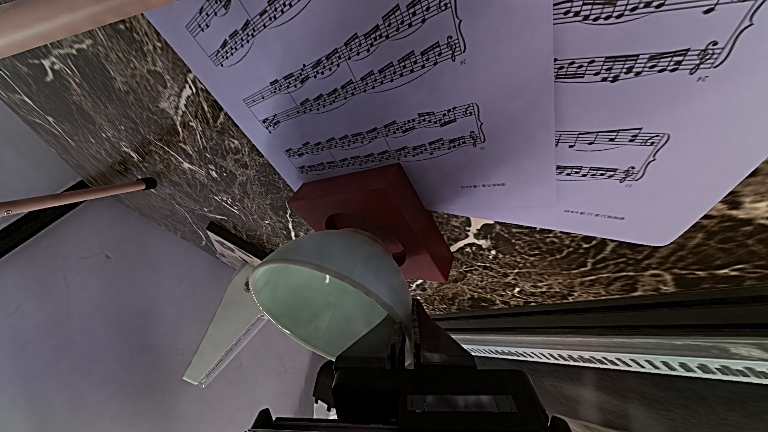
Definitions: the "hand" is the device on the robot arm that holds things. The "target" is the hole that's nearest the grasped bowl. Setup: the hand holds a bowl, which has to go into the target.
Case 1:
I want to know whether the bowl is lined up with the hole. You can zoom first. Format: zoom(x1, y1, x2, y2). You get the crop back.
zoom(270, 180, 450, 360)
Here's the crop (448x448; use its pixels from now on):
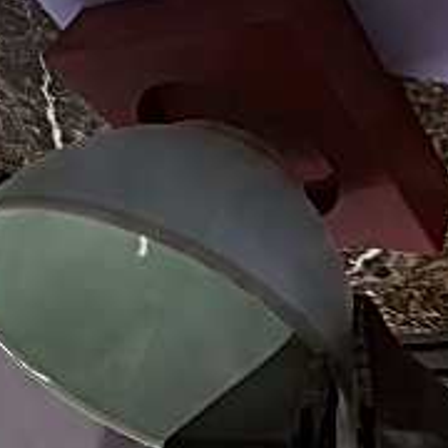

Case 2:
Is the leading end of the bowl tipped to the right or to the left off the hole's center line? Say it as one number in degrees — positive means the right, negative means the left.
-1

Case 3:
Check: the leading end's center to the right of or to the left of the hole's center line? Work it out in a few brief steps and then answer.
Leading end at (226, 184), hole at (234, 158)
Gap along the axis ≈ 9.4 mm
Pushed straight in, it lands at (238, 161)
Its miss has a component of 4.8 px to the right
Scale that way ≈ 2.94 px/mm
Offset = 4.8 / 2.94 = 1.6 mm
Final answer: Right

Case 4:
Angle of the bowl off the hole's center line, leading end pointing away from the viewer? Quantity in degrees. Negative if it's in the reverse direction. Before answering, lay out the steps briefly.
If it were straight, the bowl would be seen about 66° from end-on
It's seen about 54° from end-on
Its back end leans 66 - 54 = 12° toward the viewer, so its leading end points away from the viewer
Final answer: 12

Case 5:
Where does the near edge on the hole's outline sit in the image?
(262, 106)

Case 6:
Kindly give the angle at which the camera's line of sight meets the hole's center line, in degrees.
64

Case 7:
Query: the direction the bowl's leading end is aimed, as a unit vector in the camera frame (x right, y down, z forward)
[0.30, -0.62, 0.72]
